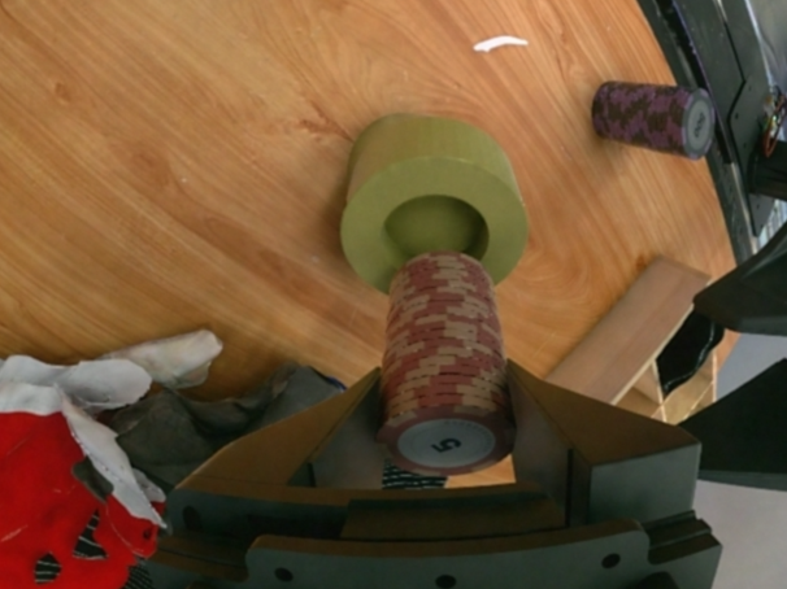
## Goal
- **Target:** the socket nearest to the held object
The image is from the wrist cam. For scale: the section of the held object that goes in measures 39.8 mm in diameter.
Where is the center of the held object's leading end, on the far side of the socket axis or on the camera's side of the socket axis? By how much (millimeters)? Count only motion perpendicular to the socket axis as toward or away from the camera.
Far side, 17 mm
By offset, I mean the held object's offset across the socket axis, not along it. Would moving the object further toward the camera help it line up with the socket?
Yes
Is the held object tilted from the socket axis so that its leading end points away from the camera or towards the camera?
Away
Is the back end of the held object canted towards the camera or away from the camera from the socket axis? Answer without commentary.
Towards
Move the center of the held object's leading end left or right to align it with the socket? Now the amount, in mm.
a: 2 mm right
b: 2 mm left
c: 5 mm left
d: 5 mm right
b
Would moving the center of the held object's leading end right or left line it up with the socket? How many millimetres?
Left, 2 mm
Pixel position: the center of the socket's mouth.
[434, 240]
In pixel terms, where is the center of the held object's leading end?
[442, 293]
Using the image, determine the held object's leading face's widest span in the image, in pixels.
103 px
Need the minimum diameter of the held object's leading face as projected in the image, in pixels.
79 px
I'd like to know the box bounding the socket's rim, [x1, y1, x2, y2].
[380, 194, 489, 280]
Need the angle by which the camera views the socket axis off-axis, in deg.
39 deg
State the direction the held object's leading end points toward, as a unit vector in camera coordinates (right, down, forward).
[0.04, -0.52, 0.86]
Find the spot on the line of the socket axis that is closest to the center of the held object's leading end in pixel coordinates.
[435, 260]
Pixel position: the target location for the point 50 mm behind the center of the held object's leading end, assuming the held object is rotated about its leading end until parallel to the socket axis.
[446, 408]
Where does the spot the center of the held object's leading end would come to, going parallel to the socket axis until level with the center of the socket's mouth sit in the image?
[441, 273]
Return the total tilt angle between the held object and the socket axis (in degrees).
6 deg
